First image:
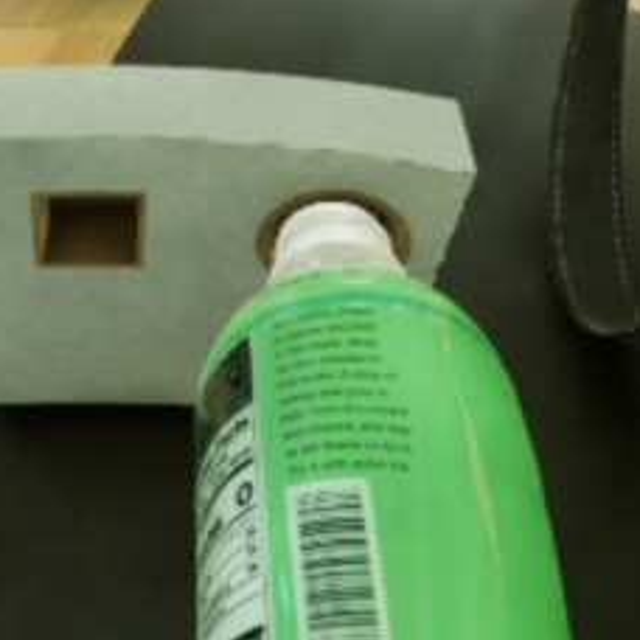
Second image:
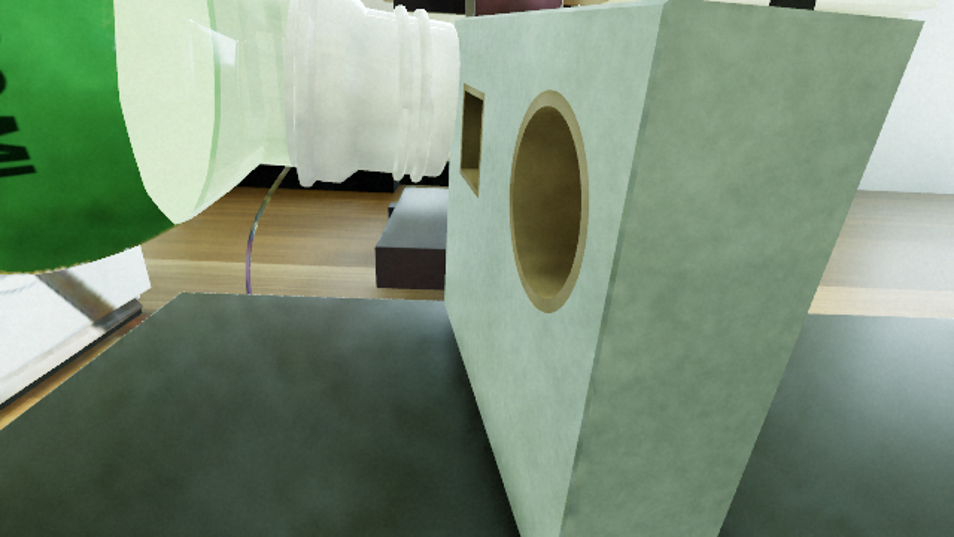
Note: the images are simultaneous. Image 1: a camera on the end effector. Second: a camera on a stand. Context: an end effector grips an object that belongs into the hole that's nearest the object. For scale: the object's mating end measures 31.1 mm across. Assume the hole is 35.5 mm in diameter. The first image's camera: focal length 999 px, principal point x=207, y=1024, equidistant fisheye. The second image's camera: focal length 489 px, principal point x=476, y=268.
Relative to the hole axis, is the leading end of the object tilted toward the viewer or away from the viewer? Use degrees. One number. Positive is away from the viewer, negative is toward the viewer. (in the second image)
1
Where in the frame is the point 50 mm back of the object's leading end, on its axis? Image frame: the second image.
x=111, y=60
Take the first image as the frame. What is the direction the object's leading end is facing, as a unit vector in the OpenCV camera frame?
[0.00, -0.99, 0.16]
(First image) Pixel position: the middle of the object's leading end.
x=331, y=240
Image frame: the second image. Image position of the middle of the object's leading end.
x=444, y=103
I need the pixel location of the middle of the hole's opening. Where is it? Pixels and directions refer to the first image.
x=333, y=245
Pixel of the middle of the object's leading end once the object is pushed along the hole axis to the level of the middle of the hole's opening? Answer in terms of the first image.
x=326, y=197
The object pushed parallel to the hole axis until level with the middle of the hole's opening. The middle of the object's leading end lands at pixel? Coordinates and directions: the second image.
x=542, y=107
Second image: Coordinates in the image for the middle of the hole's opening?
x=540, y=204
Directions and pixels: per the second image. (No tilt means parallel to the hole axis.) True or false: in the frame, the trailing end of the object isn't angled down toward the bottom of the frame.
True
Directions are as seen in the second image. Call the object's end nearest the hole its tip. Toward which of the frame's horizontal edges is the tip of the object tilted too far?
Toward the bottom edge
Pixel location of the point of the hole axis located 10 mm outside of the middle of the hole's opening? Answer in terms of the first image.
x=336, y=268
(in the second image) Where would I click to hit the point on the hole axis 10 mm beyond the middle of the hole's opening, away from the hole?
x=489, y=205
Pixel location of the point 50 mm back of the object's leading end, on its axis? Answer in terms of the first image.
x=348, y=372
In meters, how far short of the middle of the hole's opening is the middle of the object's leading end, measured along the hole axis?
0.0182 m
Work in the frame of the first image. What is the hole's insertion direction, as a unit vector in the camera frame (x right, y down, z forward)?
[0.00, -1.00, 0.07]
